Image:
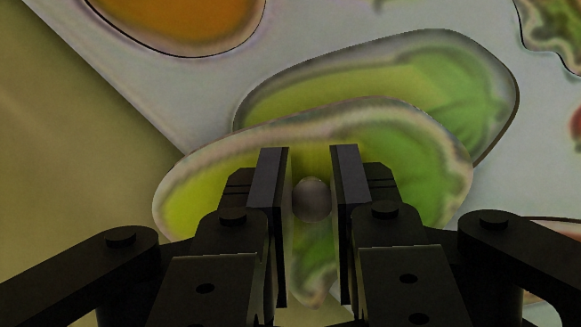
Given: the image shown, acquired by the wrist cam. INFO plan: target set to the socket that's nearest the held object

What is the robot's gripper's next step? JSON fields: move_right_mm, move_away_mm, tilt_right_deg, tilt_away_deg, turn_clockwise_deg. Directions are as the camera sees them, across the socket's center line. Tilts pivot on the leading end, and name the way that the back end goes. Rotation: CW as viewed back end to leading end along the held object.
{"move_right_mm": 22.2, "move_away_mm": -9.1, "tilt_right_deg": -1, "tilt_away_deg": 1, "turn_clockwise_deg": 0}
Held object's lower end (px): [318, 193]
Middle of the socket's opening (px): [381, 121]
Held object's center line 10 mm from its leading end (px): [320, 206]
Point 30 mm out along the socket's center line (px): [396, 148]
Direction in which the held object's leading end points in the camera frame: [-0.07, -0.22, 0.97]
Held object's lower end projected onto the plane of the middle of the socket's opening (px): [316, 171]
